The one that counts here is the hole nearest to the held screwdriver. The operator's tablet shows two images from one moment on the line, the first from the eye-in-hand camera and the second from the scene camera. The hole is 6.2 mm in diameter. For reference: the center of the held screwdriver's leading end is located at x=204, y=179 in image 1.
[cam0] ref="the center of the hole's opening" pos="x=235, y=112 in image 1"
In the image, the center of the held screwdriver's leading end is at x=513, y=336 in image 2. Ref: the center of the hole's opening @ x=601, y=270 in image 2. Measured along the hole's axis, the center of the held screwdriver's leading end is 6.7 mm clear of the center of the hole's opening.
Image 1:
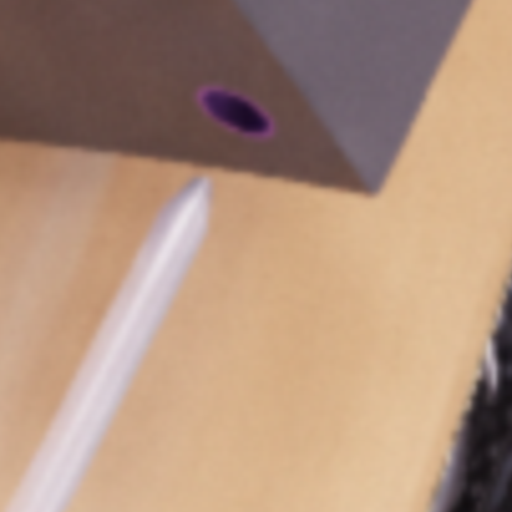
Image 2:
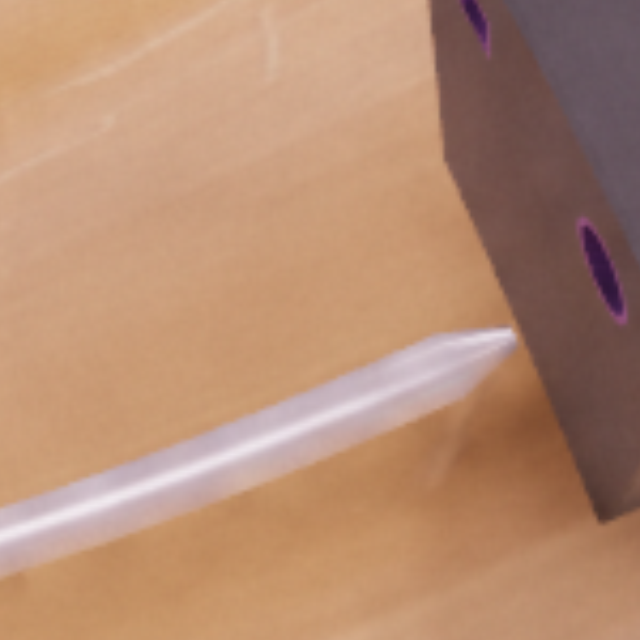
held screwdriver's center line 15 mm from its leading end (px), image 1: x=132, y=320
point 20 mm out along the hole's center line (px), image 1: x=141, y=294
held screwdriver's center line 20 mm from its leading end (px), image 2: x=221, y=461
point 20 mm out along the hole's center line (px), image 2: x=308, y=390
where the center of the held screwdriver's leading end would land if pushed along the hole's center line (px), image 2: x=609, y=295
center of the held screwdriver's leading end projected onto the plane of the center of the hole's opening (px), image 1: x=234, y=121

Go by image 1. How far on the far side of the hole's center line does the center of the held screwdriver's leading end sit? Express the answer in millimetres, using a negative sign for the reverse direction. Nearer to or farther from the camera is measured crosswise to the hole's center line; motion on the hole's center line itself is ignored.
2

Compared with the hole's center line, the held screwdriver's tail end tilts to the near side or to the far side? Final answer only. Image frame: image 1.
far side

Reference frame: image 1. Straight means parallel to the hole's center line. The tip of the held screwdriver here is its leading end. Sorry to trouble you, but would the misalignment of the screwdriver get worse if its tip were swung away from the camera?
No
